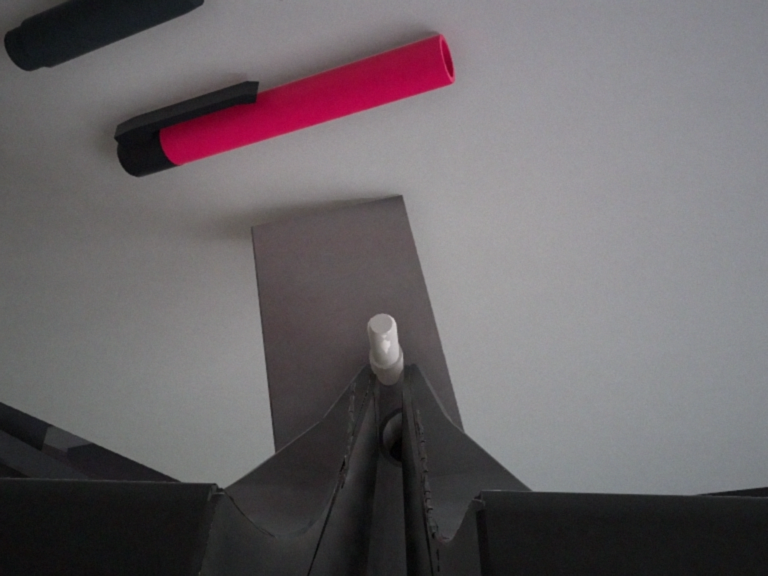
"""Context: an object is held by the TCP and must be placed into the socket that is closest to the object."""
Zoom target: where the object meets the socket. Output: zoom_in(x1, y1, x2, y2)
zoom_in(260, 290, 510, 540)
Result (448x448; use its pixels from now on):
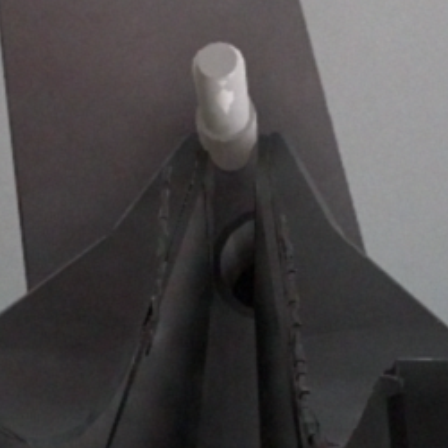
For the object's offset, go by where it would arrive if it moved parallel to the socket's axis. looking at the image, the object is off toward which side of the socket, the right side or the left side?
the left side
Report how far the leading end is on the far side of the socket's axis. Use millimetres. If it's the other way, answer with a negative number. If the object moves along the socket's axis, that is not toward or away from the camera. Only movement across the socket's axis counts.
8.6
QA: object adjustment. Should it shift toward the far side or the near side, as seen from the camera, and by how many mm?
Near side, 8.6 mm
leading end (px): [231, 152]
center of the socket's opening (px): [268, 263]
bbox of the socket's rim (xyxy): [220, 216, 317, 311]
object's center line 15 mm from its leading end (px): [222, 92]
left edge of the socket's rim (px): [220, 272]
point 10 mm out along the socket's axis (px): [262, 230]
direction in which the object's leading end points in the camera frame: [0.07, 0.52, 0.85]
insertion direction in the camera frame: [0.10, 0.54, 0.84]
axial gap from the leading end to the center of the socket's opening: 13.0 mm
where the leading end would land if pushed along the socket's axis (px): [241, 199]
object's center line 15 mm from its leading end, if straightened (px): [217, 89]
